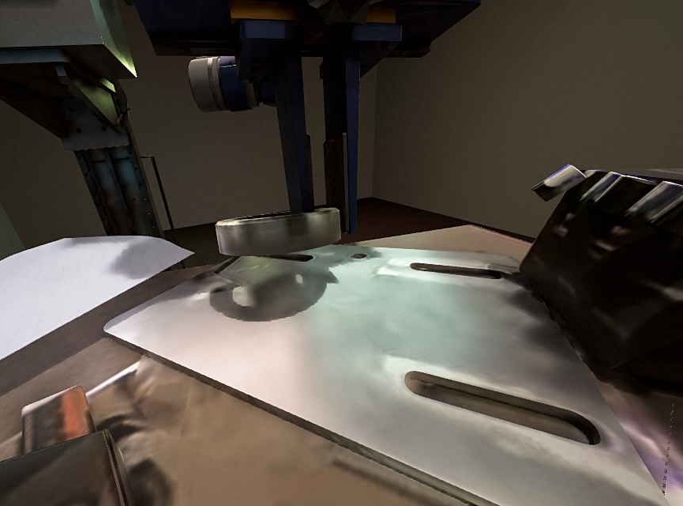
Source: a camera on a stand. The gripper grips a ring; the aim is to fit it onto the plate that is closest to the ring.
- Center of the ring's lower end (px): (279, 242)
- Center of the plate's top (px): (331, 290)
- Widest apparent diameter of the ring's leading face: 122 px
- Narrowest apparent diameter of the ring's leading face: 19 px
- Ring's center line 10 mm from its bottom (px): (277, 224)
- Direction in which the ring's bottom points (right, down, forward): [0.11, 0.98, 0.19]
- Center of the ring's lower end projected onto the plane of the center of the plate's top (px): (284, 286)
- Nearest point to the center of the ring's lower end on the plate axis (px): (330, 243)
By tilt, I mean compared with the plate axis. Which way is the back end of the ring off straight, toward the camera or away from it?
Away from the camera, by 12°.
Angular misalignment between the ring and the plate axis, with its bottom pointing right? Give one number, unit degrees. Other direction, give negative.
1
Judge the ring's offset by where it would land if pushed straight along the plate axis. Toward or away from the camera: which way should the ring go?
Toward the camera
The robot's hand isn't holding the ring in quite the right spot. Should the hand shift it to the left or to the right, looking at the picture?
It should shift it to the right.
